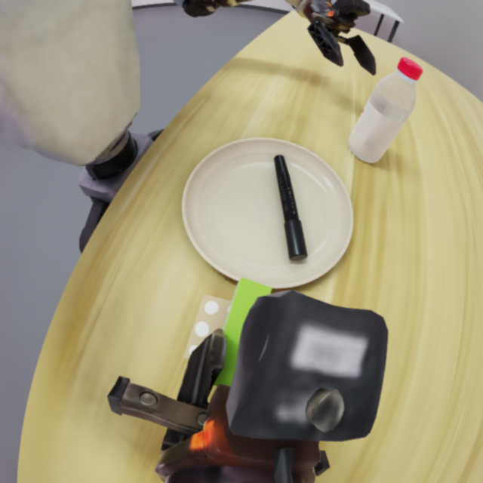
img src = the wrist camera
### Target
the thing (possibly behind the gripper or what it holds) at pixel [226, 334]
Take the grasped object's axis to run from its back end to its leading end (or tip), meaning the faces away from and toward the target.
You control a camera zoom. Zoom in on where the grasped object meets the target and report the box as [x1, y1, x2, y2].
[140, 230, 320, 410]
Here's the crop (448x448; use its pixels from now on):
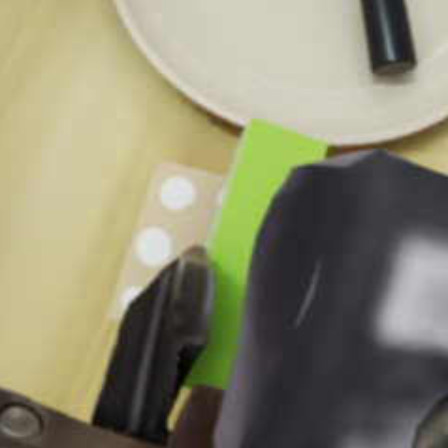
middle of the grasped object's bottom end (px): (243, 262)
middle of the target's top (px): (215, 261)
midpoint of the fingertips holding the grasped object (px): (243, 266)
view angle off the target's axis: 1.0 degrees
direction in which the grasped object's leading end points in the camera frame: [-0.20, 0.44, 0.88]
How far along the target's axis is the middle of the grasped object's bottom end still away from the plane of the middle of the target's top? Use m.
Hard to tell from nearly end-on: about 0.0070 to 0.0270 m. A side view would settle it.
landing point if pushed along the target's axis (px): (242, 262)
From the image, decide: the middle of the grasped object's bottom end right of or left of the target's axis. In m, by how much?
right, 0.0081 m
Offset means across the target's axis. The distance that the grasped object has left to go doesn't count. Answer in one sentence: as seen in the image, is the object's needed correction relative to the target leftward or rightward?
Its needed correction is leftward.
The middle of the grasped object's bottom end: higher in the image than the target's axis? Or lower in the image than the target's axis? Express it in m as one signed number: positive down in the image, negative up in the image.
0.0002
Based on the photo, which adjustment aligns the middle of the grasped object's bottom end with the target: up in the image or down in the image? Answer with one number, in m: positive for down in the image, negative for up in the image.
-0.0002
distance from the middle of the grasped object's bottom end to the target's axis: 0.0081 m
